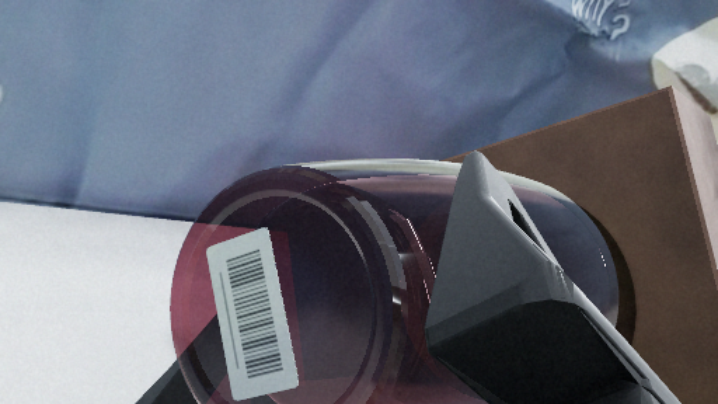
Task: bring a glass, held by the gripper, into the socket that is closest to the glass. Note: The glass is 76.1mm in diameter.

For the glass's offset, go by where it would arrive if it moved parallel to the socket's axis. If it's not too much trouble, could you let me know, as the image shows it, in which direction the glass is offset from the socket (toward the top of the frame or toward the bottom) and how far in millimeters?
Toward the top of the frame, 4.0 mm
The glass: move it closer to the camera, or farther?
Closer
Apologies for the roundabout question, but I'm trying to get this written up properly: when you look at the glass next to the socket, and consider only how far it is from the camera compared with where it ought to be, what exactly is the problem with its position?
It's too far from the camera
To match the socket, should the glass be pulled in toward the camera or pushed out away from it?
Pulled in
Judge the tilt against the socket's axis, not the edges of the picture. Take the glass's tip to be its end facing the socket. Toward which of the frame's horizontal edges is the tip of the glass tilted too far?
Toward the top edge
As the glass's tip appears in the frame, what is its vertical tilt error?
Tip tilted up
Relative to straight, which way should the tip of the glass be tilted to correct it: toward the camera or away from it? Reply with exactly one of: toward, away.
toward
